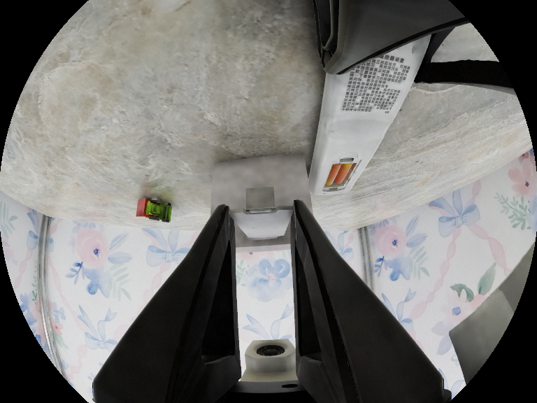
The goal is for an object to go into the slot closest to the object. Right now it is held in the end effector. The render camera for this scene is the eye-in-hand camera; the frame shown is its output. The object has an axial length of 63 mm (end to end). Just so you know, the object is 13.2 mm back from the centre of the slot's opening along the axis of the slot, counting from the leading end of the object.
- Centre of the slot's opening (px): [259, 237]
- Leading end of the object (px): [266, 235]
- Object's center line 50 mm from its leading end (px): [262, 216]
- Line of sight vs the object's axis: 9.5 degrees
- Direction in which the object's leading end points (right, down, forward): [0.02, 0.34, 0.94]
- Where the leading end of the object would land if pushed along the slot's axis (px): [268, 238]
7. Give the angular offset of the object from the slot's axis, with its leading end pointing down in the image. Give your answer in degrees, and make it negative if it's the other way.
1.2
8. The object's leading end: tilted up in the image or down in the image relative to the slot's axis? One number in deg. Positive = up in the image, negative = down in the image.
-1.2
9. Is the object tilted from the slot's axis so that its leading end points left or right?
Left
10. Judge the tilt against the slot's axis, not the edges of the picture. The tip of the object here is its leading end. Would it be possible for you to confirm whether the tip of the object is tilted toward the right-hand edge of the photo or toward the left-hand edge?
It is tilted toward the left-hand edge.
